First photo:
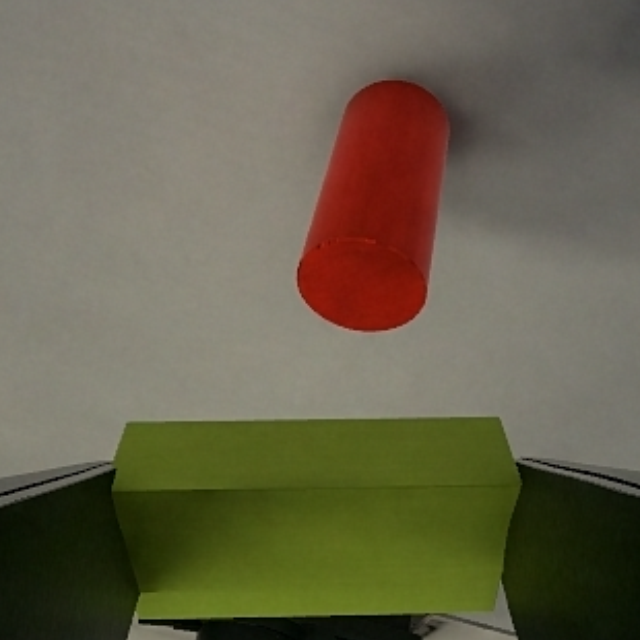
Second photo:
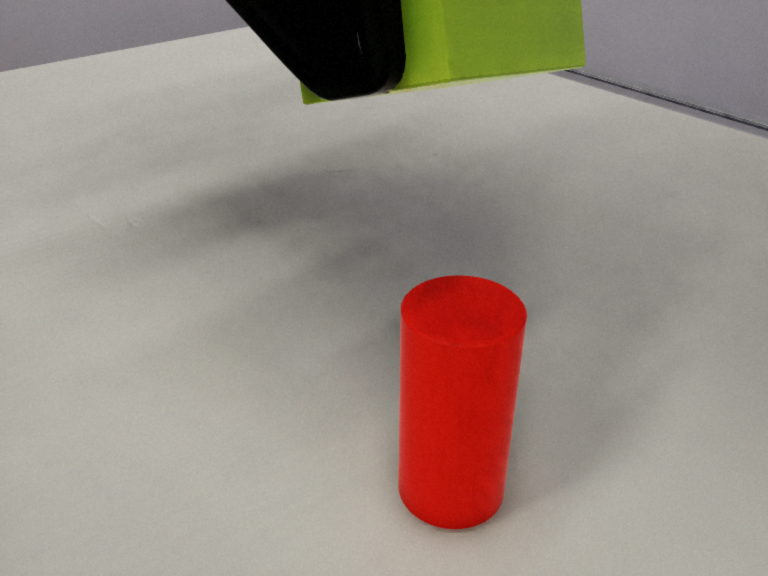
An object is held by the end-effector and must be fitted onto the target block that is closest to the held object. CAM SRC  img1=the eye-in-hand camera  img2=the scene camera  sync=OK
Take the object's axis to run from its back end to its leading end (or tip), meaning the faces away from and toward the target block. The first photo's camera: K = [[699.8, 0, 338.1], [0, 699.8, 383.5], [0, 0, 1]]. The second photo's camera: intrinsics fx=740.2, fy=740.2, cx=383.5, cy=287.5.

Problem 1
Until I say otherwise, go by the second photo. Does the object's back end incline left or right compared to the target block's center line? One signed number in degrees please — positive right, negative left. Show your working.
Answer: Leading end at [458, 84]
10 mm back along its center line: [451, 20]
If it were straight, that would be at [462, 21]
The difference has a component of 10.9 px left
At about 6.26 px/mm, that's 10.9 / 6.26 = 1.7 mm
Its back end leans asin(1.7 / 10) = 10° that way, so its leading end points right
=> -10
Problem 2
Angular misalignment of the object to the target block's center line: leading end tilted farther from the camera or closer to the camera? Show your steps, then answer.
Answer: If it were straight, the object would be seen about 72° from end-on
It's seen about 91° from end-on
Its back end leans 91 - 72 = 19° farther from the camera, so its leading end points closer to the camera
=> closer
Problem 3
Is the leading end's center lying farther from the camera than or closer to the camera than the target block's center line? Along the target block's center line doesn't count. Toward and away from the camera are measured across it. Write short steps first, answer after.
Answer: The second photo: leading end at [458, 84], target block at [463, 307]
The first photo: leading end at [315, 486], target block at [360, 289]
Let g be the gap along the axis, d the offset away from the second photo's camera, and s the offset to the right in the second photo
s ≈ -3.3 mm
In the second photo it looks 36.8 mm out along the axis: 0.83 g + 0.57 d + 0.01 s = 36.8
In the first photo it looks 28.9 mm out along the axis: 0.73 g - 0.39 d + 0.56 s = 28.9
Solving: g = 43.1 mm, d = 1.8 mm
=> farther
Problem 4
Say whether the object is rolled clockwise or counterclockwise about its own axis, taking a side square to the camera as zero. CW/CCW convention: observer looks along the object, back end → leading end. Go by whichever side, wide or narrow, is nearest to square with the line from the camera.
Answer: clockwise
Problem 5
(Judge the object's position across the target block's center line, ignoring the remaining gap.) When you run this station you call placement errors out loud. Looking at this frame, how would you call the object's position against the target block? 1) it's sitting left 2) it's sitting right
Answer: 1
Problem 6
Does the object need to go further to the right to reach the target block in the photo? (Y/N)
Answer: Y
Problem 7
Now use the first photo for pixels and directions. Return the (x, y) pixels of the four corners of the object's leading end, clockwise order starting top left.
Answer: [125, 420], [500, 415], [477, 541], [154, 547]
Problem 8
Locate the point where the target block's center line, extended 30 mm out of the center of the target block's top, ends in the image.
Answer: [331, 423]
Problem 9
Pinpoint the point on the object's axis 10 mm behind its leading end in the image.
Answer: [315, 539]
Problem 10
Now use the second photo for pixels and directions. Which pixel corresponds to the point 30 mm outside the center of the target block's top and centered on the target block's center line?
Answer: [473, 164]
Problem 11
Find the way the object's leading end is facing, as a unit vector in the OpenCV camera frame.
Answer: [0.14, 0.96, 0.24]
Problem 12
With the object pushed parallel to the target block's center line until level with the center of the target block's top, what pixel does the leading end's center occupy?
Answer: [446, 301]
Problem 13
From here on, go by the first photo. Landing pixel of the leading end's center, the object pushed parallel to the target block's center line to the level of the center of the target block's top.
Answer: [361, 274]
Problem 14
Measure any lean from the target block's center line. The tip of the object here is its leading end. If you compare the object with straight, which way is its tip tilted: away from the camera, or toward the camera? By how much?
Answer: Away from the camera, 19 degrees
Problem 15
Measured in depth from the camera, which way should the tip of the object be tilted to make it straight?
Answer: Toward the camera
